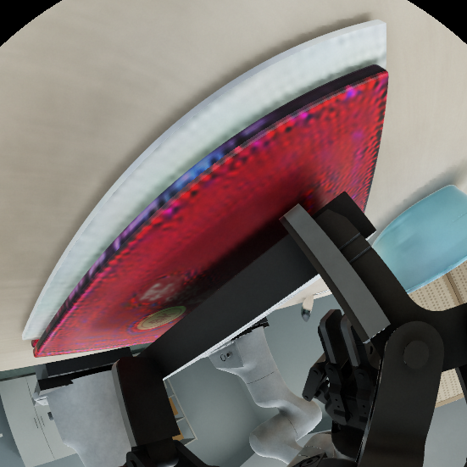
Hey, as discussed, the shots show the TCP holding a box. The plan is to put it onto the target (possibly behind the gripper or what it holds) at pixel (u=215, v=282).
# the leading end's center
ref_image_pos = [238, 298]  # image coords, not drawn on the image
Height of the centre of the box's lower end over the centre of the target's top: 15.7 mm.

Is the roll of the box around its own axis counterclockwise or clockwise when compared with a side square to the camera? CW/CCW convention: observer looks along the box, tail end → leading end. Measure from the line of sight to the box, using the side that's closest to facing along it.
counterclockwise
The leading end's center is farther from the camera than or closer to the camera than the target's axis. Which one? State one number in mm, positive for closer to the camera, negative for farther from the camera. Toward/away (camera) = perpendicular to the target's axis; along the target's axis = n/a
1.5
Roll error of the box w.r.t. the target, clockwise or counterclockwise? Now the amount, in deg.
counterclockwise, 2.6°
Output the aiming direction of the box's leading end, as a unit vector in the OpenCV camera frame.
[-0.55, -0.82, 0.16]
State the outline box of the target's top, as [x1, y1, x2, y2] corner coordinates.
[33, 69, 390, 358]
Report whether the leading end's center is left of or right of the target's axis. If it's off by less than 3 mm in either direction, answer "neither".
right
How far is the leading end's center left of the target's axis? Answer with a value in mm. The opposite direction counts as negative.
-8.4
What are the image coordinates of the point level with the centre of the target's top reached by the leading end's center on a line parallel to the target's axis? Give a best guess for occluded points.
[227, 275]
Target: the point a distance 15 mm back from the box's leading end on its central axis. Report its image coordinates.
[252, 319]
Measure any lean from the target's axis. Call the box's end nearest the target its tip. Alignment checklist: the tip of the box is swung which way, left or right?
left
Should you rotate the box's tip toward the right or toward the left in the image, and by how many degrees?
Toward the right, 7.8°
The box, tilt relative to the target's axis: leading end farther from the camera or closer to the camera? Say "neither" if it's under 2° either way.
closer
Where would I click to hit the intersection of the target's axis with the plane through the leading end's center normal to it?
[226, 304]
